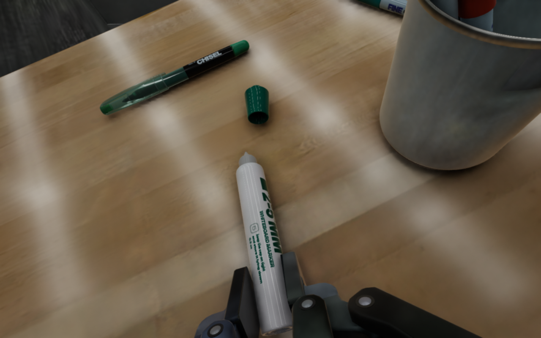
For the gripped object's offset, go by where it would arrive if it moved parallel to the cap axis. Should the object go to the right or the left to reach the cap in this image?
The right
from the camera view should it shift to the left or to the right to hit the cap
to the right
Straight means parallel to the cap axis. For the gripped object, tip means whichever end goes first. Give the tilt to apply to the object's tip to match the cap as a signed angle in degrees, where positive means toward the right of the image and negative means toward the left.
+7°
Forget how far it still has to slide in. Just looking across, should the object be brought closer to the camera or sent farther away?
closer
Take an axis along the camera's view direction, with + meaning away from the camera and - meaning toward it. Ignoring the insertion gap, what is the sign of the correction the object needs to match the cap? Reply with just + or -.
-
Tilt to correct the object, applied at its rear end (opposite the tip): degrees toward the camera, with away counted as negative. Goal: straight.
-9°
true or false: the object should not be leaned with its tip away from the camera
true
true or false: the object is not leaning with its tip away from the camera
false
